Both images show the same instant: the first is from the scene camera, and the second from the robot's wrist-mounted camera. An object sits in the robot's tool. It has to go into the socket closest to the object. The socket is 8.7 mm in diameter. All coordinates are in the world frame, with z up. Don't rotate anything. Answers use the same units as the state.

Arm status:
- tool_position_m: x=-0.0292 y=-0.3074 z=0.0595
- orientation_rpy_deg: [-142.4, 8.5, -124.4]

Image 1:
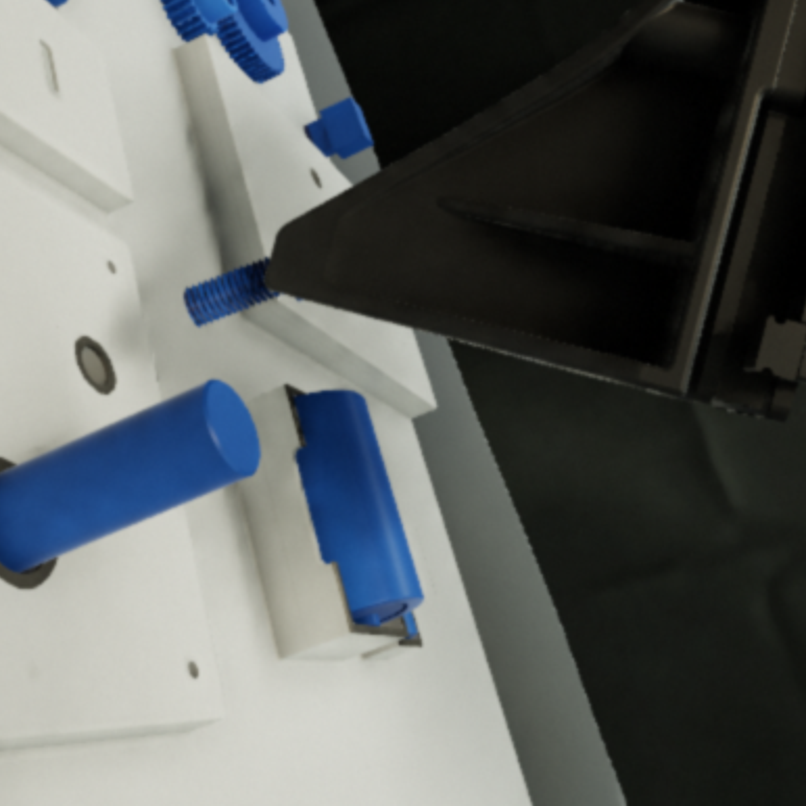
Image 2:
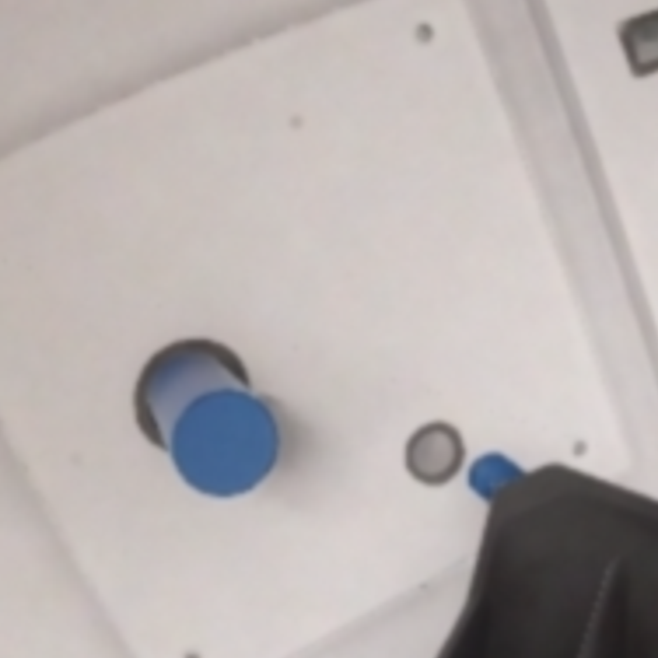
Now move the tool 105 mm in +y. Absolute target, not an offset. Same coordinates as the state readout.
x=-0.0292 y=-0.2024 z=0.0595
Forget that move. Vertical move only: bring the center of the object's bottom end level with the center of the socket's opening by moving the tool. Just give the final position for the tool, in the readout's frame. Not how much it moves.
x=-0.0292 y=-0.3074 z=0.0358
